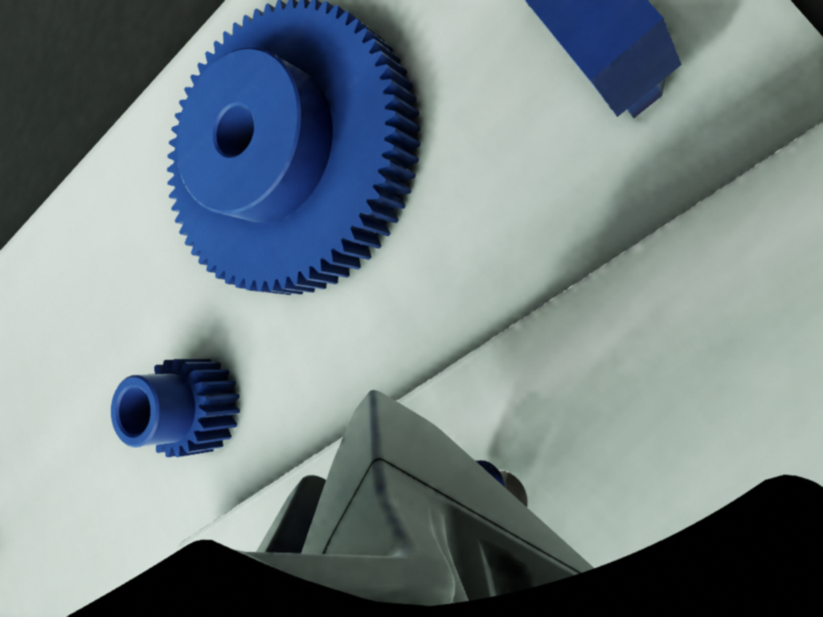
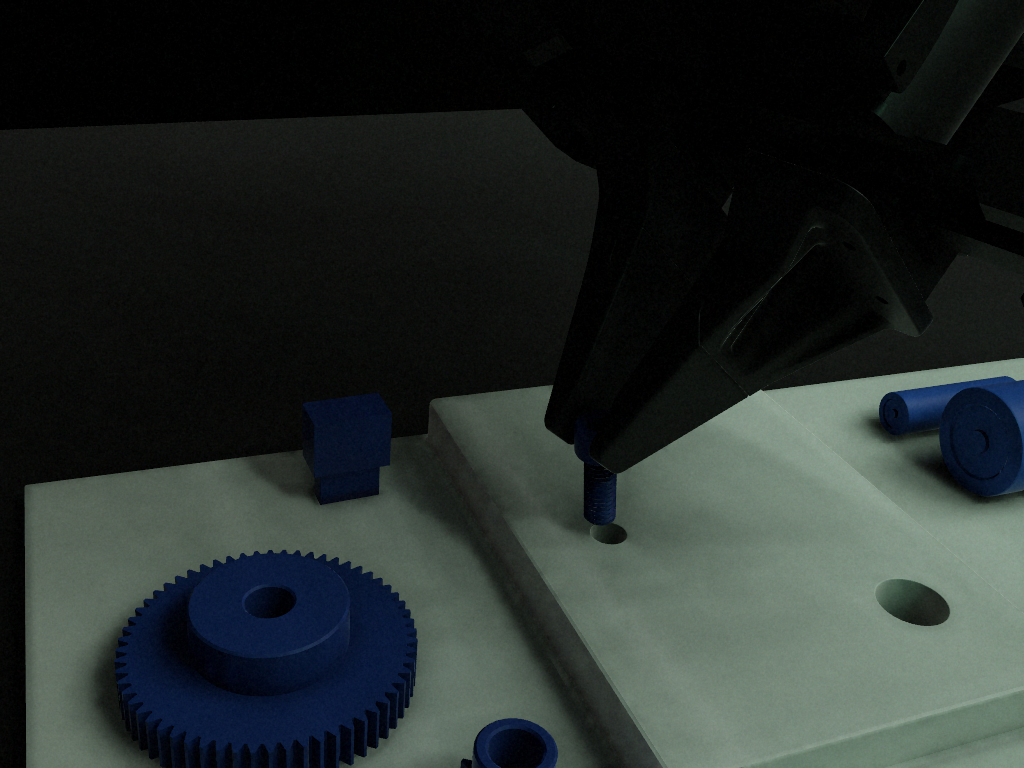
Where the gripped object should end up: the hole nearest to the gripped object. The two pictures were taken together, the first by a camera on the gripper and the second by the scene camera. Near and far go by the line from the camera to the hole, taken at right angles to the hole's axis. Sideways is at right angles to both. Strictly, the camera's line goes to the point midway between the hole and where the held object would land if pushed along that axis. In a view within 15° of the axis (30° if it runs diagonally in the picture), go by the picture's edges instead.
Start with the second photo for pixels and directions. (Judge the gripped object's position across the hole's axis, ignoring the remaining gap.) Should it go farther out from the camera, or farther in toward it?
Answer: Farther out from the camera, 1 mm.

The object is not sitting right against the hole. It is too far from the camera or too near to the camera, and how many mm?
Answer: Too near to the camera, by 1 mm.

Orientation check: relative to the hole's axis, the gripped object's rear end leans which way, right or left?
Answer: Left

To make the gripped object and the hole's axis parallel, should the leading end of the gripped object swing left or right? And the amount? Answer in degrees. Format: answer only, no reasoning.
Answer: Left, 6°

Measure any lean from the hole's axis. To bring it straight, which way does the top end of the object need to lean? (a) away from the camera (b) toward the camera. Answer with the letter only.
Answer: a

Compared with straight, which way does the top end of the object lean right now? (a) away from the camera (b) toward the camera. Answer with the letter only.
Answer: b

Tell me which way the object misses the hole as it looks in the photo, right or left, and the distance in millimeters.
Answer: Left, 3 millimeters

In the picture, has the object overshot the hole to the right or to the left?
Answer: It has overshot to the left.

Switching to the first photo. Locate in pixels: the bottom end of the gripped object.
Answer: (482, 486)

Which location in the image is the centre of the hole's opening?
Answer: (500, 498)

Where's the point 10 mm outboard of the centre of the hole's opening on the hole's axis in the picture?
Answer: (474, 511)

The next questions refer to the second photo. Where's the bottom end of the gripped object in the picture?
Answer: (599, 515)

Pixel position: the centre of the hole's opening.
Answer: (608, 532)

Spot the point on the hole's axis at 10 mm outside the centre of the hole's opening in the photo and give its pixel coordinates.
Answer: (613, 499)

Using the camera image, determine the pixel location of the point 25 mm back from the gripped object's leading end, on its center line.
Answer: (600, 433)

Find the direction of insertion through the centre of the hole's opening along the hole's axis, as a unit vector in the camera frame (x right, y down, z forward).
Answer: [-0.08, 0.88, 0.47]

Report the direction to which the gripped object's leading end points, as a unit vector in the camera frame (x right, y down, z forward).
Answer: [0.03, 0.84, 0.55]

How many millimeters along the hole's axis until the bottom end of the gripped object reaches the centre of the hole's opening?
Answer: 5 mm

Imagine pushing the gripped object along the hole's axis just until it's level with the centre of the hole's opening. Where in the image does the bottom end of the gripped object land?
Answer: (597, 532)

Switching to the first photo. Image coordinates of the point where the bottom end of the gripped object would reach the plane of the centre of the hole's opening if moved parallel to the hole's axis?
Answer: (495, 480)

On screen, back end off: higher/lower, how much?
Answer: Higher, 8°

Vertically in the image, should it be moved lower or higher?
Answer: Lower

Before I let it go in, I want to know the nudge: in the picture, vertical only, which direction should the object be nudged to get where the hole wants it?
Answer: Down
